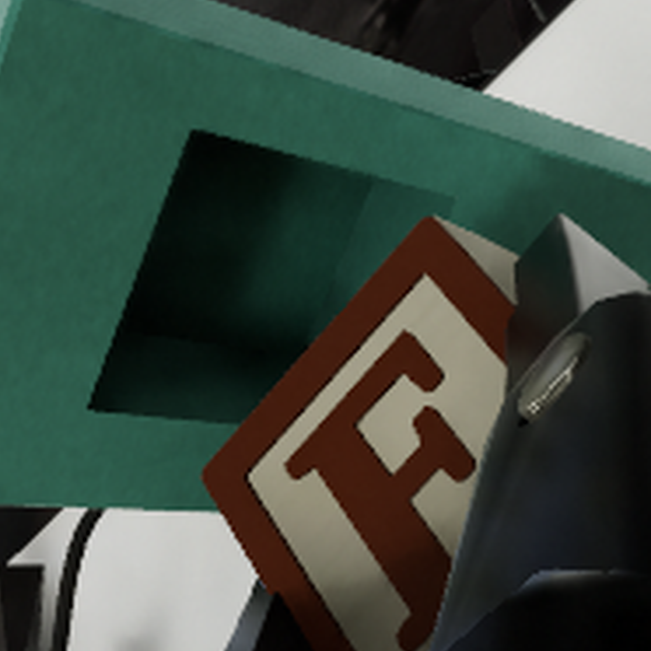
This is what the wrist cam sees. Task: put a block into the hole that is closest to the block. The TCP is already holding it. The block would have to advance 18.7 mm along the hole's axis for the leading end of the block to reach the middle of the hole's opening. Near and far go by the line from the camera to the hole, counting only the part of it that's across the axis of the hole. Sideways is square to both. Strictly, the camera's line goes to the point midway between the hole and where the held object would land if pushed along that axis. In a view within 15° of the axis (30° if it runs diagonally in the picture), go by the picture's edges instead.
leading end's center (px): [406, 368]
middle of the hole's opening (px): [281, 298]
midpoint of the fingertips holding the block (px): [503, 457]
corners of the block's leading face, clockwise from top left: [427, 208], [578, 282], [391, 486], [195, 474]
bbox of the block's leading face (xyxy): [195, 208, 578, 486]
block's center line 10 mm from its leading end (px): [469, 448]
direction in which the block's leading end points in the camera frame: [-0.59, -0.62, 0.52]
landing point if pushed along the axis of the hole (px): [332, 275]
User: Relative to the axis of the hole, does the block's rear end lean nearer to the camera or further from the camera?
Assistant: further
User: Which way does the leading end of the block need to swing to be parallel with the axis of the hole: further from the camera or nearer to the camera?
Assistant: further
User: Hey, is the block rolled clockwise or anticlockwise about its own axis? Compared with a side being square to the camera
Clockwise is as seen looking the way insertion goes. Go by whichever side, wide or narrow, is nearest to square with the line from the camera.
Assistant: anticlockwise
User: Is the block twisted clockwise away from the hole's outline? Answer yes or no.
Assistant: Yes
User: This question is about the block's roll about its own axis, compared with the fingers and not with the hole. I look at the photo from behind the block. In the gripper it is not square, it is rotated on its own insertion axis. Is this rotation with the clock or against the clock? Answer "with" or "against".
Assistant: with
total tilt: 20 deg
